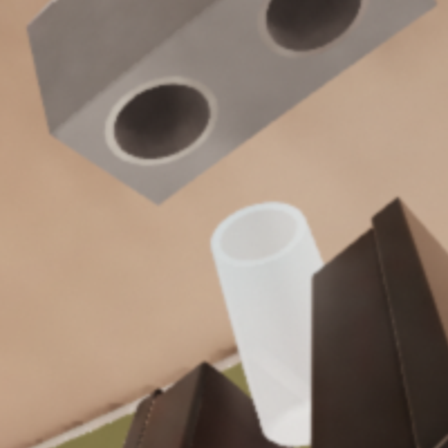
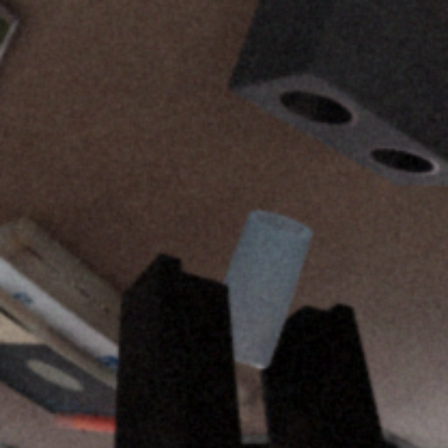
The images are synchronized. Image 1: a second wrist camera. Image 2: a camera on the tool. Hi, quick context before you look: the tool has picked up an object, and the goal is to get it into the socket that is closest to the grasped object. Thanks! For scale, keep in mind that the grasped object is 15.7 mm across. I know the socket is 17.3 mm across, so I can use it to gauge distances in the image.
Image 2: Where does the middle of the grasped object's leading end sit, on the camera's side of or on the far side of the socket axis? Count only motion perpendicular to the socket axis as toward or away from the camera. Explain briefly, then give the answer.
Image 2: leading end at x=280, y=224, socket at x=315, y=108
Image 1: leading end at x=258, y=235, socket at x=162, y=123
Let g be the gap along the axis, d the offset away from image 2's camera, and s the offset to the right in image 2
s ≈ 0.1 mm
In image 2 it looks 27.7 mm out along the axis: 0.94 g + 0.34 d = 27.7
In image 1 it looks 7.4 mm across the axis (right is positive): 0.86 d + 0.51 s = 7.4
Solving: g = 26.4 mm, d = 8.5 mm
=> far side

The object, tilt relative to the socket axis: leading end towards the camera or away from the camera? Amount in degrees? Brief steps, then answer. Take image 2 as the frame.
If it were straight, the object would be seen about 82° from end-on
It's seen about 76° from end-on
Its back end leans 82 - 76 = 6° towards the camera, so its leading end points away from the camera
=> away, 6°
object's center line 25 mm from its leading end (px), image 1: x=305, y=374
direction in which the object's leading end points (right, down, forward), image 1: [-0.26, -0.73, 0.63]
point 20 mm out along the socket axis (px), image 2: x=290, y=191
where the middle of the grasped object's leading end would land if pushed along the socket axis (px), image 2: x=312, y=120
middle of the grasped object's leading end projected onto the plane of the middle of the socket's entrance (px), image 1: x=207, y=123

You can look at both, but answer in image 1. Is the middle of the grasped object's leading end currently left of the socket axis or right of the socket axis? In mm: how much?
right, 7.2 mm

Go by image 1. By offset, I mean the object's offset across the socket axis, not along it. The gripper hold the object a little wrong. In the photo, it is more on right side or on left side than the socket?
Right side
